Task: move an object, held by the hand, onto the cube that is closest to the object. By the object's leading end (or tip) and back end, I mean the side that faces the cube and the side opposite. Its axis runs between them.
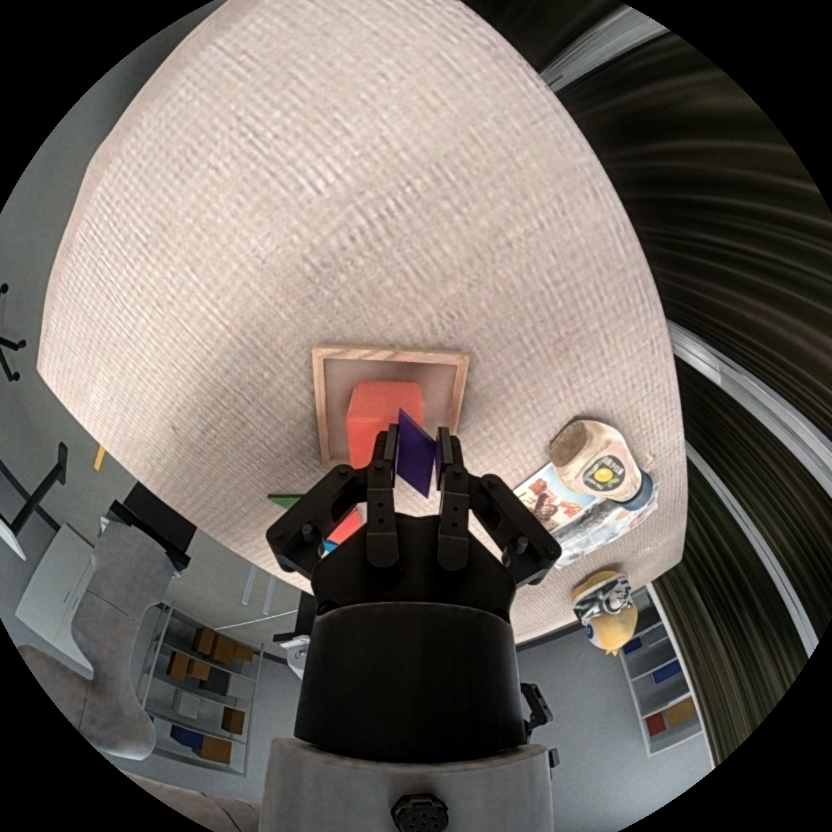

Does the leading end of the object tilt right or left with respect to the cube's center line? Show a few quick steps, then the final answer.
Leading end at (415, 455)
10 mm back along its center line: (414, 465)
If it were straight, that would be at (415, 464)
The difference has a component of 0.8 px left
At about 1.51 px/mm, that's 0.8 / 1.51 = 0.5 mm
Its back end leans asin(0.5 / 10) = 3° that way, so its leading end points right
Final answer: right
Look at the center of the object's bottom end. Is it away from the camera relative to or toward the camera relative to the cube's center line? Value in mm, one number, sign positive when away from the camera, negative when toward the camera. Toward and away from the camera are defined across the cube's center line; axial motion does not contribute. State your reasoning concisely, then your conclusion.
Leading end at (415, 455), cube at (385, 449)
Gap along the axis ≈ 10.8 mm
Pushed straight on, it lands at (414, 445)
Its miss has a component of 4.1 px toward the camera
Scale that way ≈ 1.09 px/mm
Offset = 4.1 / 1.09 = 3.8 mm
Final answer: -3.8
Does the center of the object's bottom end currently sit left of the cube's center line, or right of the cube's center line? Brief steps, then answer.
Leading end at (415, 455), cube at (385, 449)
Gap along the axis ≈ 10.8 mm
Pushed straight on, it lands at (414, 445)
Its miss has a component of 29.6 px right
Scale that way ≈ 1.4 px/mm
Offset = 29.6 / 1.4 = 21.1 mm
Final answer: right
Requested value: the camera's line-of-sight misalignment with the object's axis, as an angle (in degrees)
41
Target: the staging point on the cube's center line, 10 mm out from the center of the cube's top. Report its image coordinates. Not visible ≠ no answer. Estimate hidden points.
(384, 458)
